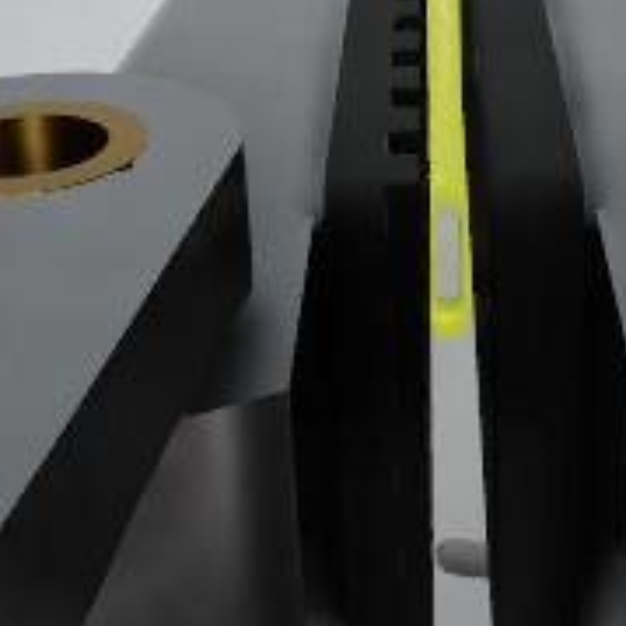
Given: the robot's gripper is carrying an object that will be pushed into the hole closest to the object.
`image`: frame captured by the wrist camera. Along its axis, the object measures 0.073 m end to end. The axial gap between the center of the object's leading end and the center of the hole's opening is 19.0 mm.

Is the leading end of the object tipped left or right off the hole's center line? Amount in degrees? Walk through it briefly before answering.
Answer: Leading end at (448, 336)
20 mm back along its center line: (444, 102)
If it were straight, that would be at (498, 106)
The difference has a component of 53.3 px left
At about 14.0 px/mm, that's 53.3 / 14.0 = 3.8 mm
Its tail end leans asin(3.8 / 20) = 11° that way, so its leading end points right
Answer: 11° right

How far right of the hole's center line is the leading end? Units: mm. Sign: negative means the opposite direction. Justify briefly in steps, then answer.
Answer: Leading end at (448, 336), hole at (472, 558)
Gap along the axis ≈ 19.0 mm
Pushed straight in, it lands at (407, 525)
Its miss has a component of 70.1 px left
Scale that way ≈ 12.21 px/mm
Offset = 70.1 / 12.21 = 5.7 mm
Answer: -5.7

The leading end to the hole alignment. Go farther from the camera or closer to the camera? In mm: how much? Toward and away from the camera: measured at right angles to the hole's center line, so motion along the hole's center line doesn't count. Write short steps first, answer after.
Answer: Leading end at (448, 336), hole at (472, 558)
Gap along the axis ≈ 19.0 mm
Pushed straight in, it lands at (407, 525)
Its miss has a component of 17.3 px farther from the camera
Scale that way ≈ 8.06 px/mm
Offset = 17.3 / 8.06 = 2.1 mm
Answer: 2.1 mm closer

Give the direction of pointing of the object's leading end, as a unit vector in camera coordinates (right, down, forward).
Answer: [0.00, 0.88, 0.47]

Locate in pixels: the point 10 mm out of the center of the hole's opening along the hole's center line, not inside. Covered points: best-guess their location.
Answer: (495, 462)
